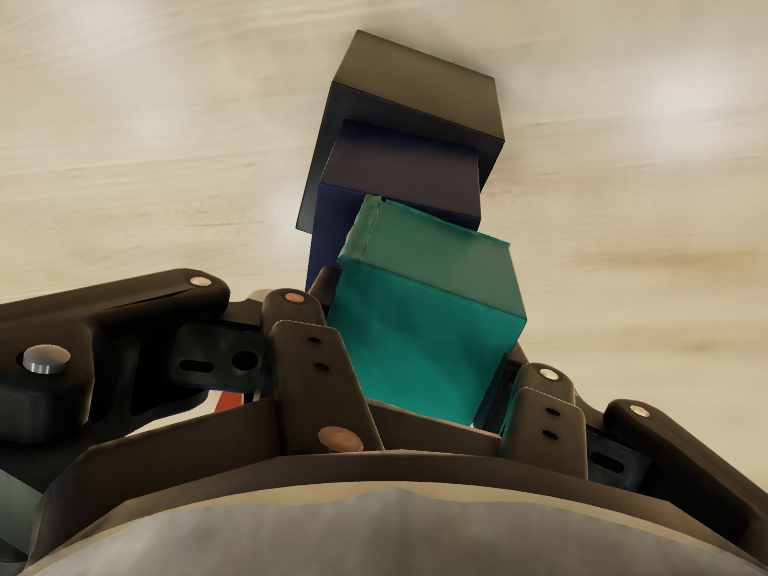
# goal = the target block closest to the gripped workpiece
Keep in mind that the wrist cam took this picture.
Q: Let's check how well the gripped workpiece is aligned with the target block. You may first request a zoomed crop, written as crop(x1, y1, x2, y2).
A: crop(290, 126, 740, 576)
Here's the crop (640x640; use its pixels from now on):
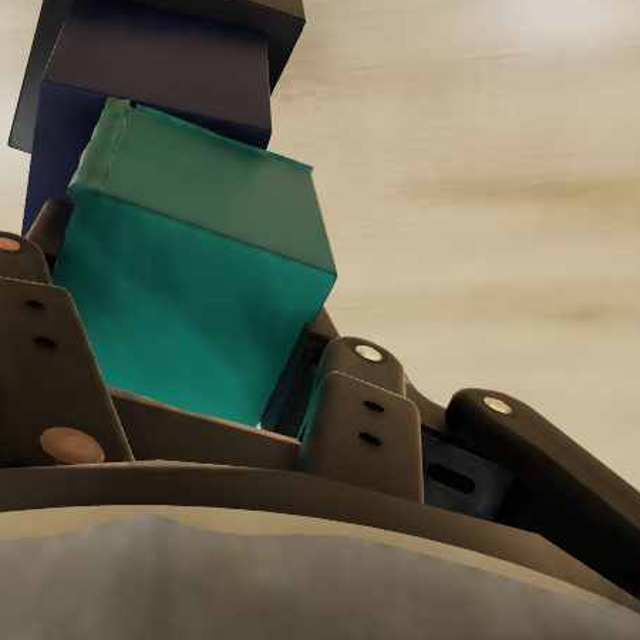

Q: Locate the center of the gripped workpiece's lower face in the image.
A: (176, 219)

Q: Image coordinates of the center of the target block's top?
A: (135, 199)

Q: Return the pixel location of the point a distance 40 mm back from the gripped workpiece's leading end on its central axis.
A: (165, 319)

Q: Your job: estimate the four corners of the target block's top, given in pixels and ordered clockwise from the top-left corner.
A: (39, 79), (274, 131), (215, 299), (16, 257)

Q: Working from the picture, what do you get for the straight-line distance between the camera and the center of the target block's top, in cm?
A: 18.2 cm

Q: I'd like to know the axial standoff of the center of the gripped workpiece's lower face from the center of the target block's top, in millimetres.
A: 5.3 mm

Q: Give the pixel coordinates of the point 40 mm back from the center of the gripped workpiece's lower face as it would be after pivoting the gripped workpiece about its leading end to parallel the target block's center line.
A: (162, 354)

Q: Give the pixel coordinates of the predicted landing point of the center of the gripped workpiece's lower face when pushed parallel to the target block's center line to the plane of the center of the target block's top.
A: (177, 205)

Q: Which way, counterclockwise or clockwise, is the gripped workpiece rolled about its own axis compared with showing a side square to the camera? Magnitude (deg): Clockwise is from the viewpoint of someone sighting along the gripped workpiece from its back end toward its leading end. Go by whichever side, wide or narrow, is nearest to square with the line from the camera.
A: Clockwise, 14°

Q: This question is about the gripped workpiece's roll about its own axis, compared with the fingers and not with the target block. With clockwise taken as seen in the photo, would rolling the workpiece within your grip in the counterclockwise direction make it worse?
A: No

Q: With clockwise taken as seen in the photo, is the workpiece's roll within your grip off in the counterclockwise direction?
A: No

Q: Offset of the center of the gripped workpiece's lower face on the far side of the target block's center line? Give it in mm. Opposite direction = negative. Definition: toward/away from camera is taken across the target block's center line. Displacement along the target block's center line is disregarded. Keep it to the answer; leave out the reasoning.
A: 0.2

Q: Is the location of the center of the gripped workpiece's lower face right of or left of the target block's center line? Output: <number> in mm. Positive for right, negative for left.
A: 9.6

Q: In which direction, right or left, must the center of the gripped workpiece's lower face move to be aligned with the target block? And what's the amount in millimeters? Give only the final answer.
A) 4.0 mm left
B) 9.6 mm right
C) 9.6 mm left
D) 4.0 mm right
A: C

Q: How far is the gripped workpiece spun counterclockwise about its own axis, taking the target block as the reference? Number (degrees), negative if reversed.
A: -7

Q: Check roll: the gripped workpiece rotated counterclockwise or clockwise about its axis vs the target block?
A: Clockwise

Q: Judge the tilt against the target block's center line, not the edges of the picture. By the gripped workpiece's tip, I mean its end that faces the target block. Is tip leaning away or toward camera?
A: away
